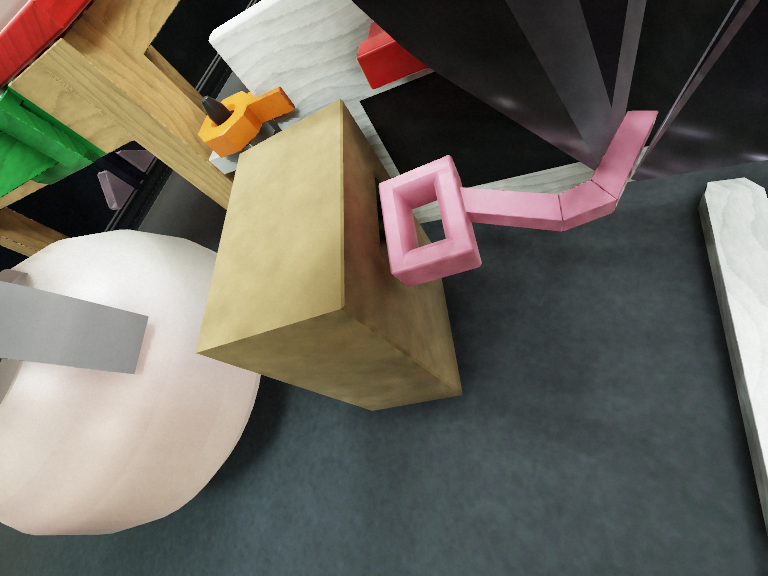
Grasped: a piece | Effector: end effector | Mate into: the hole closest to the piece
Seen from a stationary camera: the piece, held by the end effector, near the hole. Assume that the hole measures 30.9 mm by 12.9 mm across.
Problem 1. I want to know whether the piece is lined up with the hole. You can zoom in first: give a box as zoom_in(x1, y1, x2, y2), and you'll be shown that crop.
zoom_in(280, 50, 690, 460)
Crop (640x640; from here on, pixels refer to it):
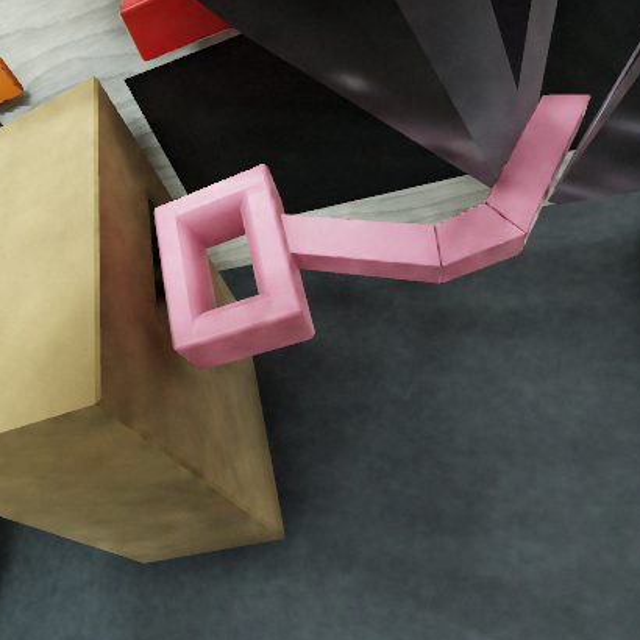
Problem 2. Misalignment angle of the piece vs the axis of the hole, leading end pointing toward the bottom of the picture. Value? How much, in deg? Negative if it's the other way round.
-1
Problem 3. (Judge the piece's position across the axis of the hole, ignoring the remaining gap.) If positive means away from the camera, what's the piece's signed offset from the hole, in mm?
-14.7 mm
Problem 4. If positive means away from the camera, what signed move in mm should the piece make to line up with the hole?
+14.7 mm
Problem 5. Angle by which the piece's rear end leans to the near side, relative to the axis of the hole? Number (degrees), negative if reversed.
0
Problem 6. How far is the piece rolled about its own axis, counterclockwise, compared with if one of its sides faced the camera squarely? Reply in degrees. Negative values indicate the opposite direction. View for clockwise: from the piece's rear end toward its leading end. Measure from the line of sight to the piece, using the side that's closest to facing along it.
-32
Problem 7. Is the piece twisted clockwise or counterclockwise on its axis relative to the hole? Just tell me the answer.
Counterclockwise
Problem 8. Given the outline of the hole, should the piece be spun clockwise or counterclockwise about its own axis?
Clockwise
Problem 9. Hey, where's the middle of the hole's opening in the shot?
(165, 266)
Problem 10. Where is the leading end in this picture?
(174, 289)
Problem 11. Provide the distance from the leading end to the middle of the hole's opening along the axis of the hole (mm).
4.4 mm
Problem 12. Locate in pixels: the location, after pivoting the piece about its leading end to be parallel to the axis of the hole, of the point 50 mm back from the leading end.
(469, 180)
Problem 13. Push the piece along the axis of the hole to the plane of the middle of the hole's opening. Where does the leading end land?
(153, 297)
